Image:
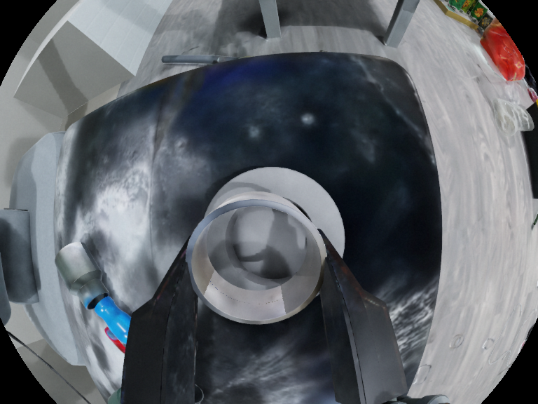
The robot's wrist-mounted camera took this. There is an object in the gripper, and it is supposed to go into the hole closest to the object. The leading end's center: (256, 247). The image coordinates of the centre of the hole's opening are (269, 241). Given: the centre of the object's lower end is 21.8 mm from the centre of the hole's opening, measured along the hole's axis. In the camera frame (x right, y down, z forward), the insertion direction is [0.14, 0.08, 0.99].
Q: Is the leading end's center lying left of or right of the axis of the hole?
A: left
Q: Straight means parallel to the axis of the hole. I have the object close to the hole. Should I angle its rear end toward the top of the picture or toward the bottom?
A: Top
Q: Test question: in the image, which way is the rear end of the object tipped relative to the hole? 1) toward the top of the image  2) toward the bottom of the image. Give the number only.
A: 2
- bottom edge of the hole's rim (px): (269, 285)
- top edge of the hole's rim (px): (269, 194)
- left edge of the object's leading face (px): (201, 249)
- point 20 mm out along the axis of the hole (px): (262, 247)
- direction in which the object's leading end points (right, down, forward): [-0.05, -0.16, 0.99]
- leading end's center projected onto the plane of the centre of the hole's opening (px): (265, 241)
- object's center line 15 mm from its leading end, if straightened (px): (247, 254)
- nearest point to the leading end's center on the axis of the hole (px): (261, 248)
